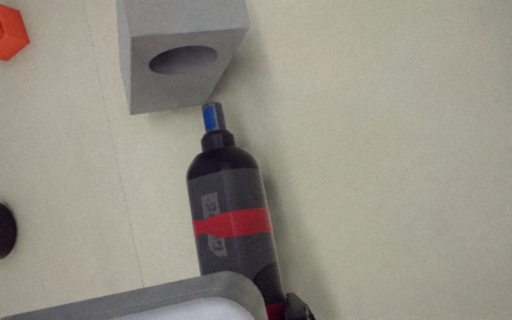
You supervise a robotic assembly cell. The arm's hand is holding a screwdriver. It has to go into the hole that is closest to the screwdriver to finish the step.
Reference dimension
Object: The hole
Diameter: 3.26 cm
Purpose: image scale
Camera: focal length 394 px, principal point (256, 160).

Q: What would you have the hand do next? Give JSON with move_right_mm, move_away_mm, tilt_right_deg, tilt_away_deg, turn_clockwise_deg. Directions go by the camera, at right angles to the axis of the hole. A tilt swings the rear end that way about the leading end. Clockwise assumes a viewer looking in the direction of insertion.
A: {"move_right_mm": -8.1, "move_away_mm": -9.9, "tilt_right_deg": 3, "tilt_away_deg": 6, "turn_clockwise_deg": 0}
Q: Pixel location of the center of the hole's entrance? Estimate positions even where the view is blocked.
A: (184, 61)
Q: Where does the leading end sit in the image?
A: (211, 106)
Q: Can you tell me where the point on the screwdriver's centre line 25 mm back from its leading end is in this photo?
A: (220, 155)
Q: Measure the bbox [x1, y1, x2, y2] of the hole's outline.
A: [148, 45, 218, 74]
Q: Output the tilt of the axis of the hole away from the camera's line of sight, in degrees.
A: 68
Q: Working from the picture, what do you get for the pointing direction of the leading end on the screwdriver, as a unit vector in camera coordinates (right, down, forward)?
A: [-0.18, -0.96, 0.21]
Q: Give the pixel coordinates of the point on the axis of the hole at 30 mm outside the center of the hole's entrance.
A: (197, 123)
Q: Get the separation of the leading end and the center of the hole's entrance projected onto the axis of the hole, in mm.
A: 21.0
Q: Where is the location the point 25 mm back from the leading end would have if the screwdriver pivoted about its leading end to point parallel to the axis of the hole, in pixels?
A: (223, 155)
